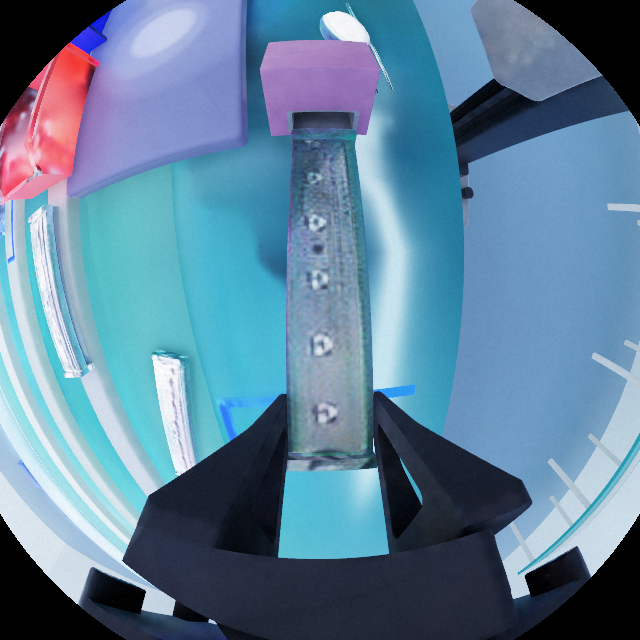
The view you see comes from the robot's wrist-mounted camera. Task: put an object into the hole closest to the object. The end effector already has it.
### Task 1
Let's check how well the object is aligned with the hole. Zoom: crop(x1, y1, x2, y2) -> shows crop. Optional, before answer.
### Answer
crop(170, 80, 460, 370)
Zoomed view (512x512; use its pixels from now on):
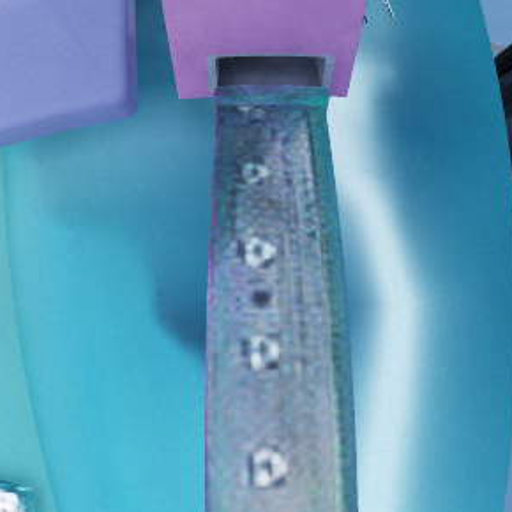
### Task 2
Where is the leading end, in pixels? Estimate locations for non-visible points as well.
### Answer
x=271, y=98
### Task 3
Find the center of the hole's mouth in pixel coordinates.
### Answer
x=270, y=71
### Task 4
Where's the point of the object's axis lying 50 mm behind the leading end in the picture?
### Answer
x=275, y=201
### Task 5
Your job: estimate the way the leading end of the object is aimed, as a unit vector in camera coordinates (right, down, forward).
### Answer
[-0.01, -0.99, 0.16]
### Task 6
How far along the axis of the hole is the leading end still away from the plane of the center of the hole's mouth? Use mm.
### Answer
21 mm
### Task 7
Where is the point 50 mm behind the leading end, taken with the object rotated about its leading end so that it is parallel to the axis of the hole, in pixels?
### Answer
x=278, y=201
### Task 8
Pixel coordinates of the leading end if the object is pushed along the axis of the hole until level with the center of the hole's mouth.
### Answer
x=269, y=66
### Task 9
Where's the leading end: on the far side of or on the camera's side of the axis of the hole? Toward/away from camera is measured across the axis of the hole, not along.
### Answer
Camera's side
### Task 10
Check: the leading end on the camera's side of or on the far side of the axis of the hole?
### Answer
Camera's side
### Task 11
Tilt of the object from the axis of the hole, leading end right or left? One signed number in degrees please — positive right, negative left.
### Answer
1
